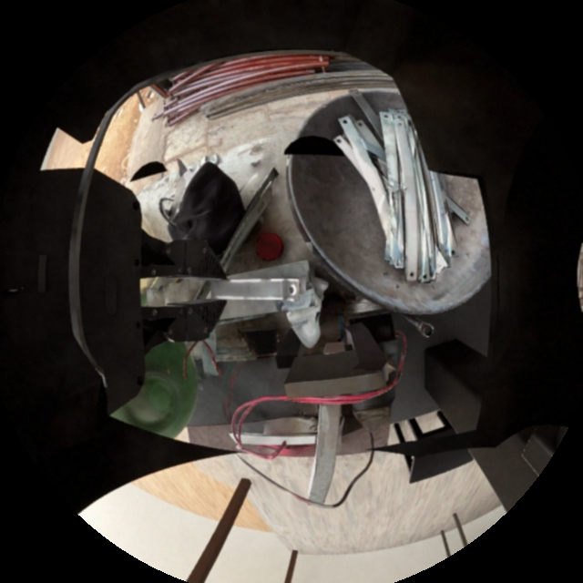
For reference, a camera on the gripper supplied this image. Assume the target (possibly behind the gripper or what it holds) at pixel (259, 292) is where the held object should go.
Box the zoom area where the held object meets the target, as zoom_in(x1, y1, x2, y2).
zoom_in(180, 140, 400, 360)
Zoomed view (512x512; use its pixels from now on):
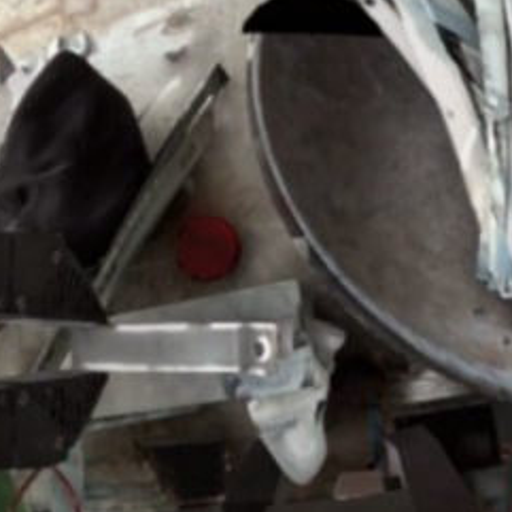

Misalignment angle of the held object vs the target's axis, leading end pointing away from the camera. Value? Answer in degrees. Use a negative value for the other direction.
8

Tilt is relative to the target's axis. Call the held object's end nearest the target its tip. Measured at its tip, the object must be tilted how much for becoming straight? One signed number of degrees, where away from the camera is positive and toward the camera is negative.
-8°

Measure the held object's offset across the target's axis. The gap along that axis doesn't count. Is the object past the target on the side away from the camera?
No

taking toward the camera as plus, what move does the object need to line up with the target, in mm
-11.7 mm

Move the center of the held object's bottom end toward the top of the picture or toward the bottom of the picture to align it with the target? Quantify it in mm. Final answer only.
5.9 mm down

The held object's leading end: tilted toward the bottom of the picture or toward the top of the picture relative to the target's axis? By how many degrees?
2 degrees up

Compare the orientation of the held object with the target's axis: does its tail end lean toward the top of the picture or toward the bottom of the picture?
down

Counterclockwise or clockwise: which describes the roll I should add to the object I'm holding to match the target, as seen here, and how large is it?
Counterclockwise, 9°.
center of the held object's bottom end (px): (197, 338)
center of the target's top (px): (184, 354)
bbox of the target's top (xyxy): [71, 278, 316, 419]
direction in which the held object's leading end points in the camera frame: [0.03, -0.09, 1.00]

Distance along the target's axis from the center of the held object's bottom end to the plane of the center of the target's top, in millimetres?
Hard to tell at this size: about 0 to 23 mm. A closer look would help.
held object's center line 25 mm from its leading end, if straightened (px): (181, 342)
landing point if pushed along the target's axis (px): (202, 337)
